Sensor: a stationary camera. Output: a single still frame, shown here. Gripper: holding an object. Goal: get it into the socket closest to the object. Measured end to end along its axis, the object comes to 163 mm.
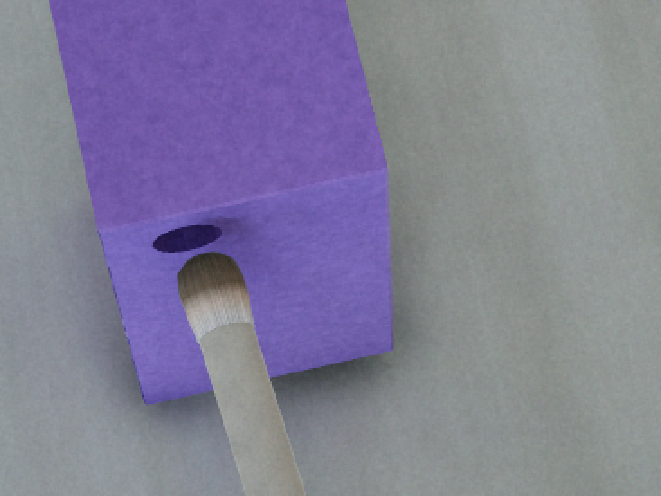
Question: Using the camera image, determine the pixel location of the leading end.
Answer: (202, 256)
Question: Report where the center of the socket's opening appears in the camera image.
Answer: (187, 238)
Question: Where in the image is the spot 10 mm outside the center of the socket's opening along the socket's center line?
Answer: (200, 296)
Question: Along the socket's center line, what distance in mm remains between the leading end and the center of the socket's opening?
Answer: 6 mm
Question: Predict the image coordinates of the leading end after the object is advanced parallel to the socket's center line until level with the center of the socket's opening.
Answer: (194, 220)
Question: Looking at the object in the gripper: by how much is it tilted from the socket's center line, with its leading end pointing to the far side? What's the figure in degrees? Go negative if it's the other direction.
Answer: -3
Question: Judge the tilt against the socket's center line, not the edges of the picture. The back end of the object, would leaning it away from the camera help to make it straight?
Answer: No
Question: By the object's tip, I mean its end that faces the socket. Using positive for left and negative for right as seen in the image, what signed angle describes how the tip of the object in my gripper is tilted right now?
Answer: 4°
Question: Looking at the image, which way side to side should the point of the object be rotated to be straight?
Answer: Right
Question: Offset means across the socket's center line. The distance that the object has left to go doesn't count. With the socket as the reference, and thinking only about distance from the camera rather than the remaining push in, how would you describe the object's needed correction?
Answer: Further from the camera
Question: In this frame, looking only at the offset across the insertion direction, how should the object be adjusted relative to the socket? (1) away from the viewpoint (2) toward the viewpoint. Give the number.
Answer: 1
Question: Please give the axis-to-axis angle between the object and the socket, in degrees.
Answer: 5
